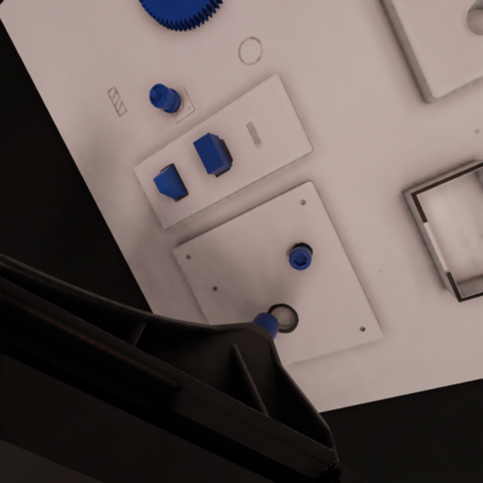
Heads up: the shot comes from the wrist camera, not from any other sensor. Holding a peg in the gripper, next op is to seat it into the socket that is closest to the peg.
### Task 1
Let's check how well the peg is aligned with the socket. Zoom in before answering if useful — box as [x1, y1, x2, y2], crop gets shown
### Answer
[220, 250, 320, 350]
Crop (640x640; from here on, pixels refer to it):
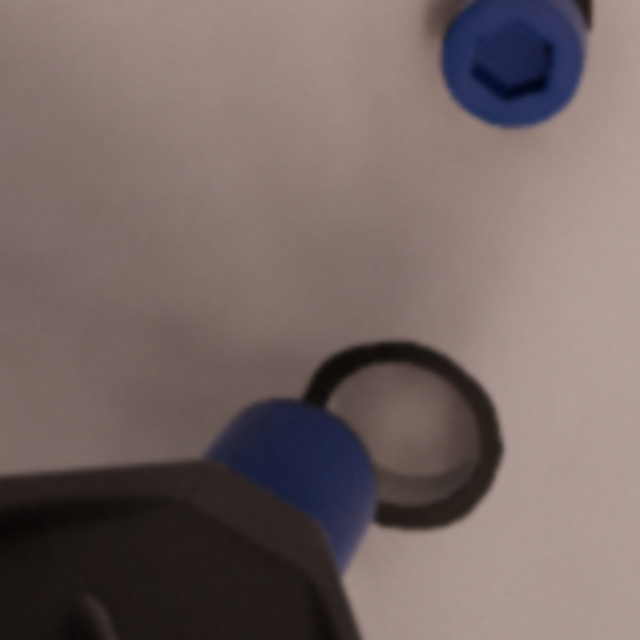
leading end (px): [294, 479]
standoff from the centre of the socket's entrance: 0.0276 m
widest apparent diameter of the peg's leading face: 177 px
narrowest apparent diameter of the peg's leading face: 155 px
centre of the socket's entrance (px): [400, 437]
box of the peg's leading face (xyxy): [212, 396, 379, 561]
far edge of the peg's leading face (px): [266, 552]
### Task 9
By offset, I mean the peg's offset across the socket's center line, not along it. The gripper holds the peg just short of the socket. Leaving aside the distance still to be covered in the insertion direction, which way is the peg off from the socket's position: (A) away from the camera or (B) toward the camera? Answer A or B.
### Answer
B
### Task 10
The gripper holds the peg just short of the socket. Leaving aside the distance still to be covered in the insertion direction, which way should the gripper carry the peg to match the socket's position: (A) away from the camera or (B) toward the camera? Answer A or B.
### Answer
A
